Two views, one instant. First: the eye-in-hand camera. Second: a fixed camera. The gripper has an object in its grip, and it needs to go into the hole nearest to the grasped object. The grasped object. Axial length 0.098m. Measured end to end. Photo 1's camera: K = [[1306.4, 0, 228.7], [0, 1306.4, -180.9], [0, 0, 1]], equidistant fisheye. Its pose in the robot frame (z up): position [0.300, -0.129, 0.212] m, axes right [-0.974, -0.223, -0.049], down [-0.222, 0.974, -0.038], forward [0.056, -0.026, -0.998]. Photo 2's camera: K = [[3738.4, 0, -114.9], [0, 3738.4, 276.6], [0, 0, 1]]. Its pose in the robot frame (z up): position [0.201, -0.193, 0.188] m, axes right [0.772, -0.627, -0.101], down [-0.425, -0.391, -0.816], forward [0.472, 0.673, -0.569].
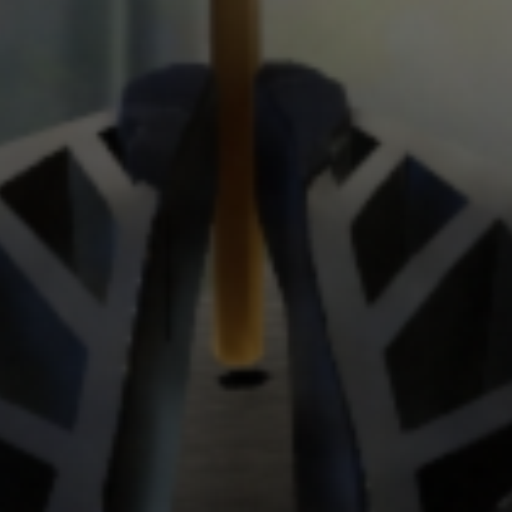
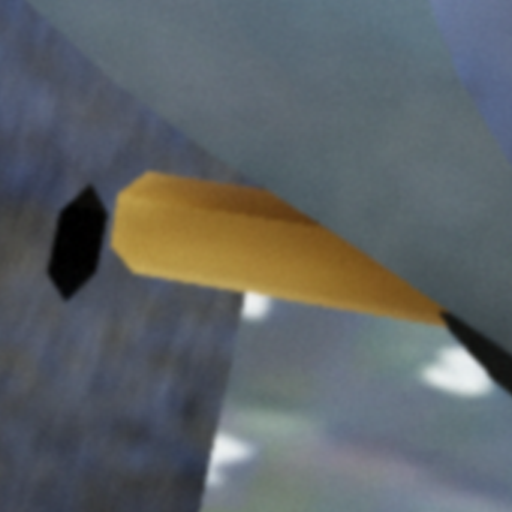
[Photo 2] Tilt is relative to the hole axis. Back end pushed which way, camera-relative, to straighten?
Away from the camera.
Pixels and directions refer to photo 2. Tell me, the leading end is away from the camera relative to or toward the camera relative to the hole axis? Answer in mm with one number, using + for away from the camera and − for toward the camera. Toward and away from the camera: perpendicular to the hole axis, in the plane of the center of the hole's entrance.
-1.2
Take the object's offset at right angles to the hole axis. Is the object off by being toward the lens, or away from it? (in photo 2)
Toward the lens, 1.2 mm.
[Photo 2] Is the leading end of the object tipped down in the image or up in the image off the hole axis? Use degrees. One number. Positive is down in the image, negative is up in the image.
4
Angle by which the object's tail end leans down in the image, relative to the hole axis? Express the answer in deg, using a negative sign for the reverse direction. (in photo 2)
-4
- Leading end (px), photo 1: (238,354)
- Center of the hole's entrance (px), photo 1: (244,378)
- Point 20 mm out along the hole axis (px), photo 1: (221,190)
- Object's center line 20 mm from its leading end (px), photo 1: (236,171)
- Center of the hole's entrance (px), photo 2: (78,242)
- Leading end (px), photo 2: (140,222)
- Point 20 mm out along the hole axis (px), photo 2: (464,341)
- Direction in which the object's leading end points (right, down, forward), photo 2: [-0.76, -0.14, 0.64]
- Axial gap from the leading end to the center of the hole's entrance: 3.5 mm
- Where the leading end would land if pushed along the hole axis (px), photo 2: (76,206)
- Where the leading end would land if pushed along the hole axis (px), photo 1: (242,386)
